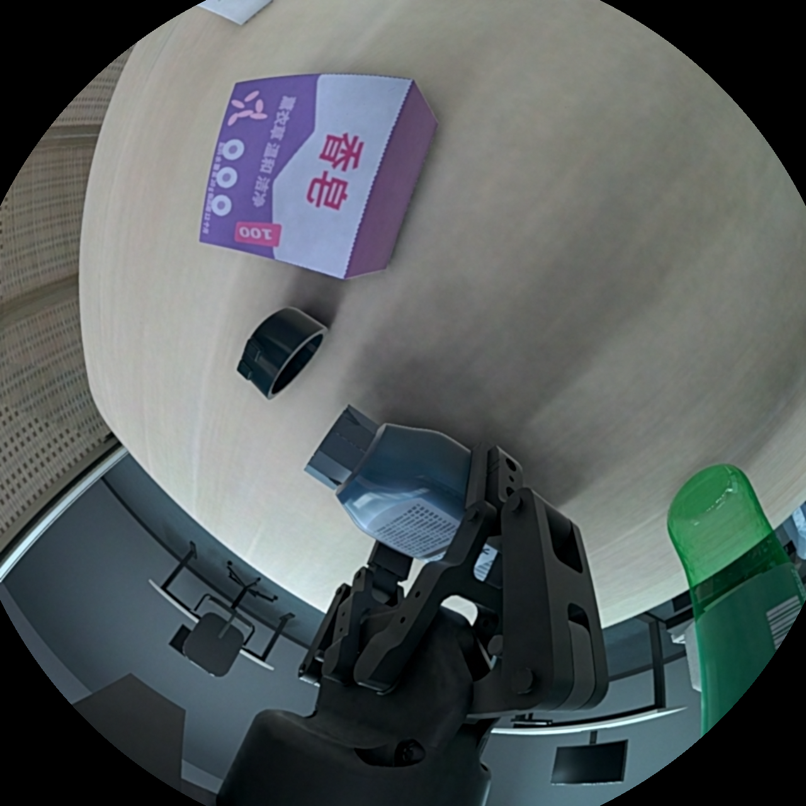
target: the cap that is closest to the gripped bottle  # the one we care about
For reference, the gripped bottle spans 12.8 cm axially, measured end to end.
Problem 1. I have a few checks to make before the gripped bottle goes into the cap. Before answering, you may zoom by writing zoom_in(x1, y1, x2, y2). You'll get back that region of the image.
zoom_in(200, 250, 580, 630)
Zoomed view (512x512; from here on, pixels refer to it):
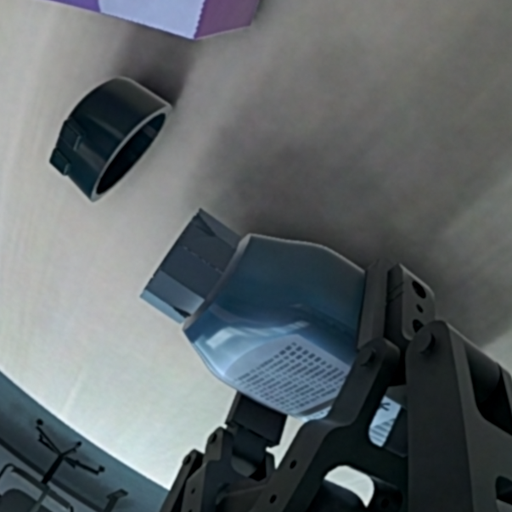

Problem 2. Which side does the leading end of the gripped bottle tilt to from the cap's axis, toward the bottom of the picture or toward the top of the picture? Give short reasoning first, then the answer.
Leading end at [169, 251]
50 mm back along its center line: [290, 333]
If it were straight, that would be at [285, 342]
The difference has a component of 10.0 px toward the top of the picture
At about 2.88 px/mm, that's 10.0 / 2.88 = 3.5 mm
Its rear end leans asin(3.5 / 50) = 4° that way, so its leading end points toward the bottom of the picture
So: down

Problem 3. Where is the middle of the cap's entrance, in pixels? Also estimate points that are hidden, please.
[131, 154]

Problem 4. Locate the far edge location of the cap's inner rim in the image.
[136, 162]

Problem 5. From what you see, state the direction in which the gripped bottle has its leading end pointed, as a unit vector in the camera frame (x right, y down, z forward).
[-0.79, -0.59, -0.16]

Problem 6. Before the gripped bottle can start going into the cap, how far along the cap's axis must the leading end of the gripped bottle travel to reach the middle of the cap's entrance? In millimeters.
30.1 mm

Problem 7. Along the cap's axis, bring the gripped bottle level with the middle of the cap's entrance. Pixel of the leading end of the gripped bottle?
[99, 191]

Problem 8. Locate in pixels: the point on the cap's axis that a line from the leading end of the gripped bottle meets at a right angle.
[200, 213]
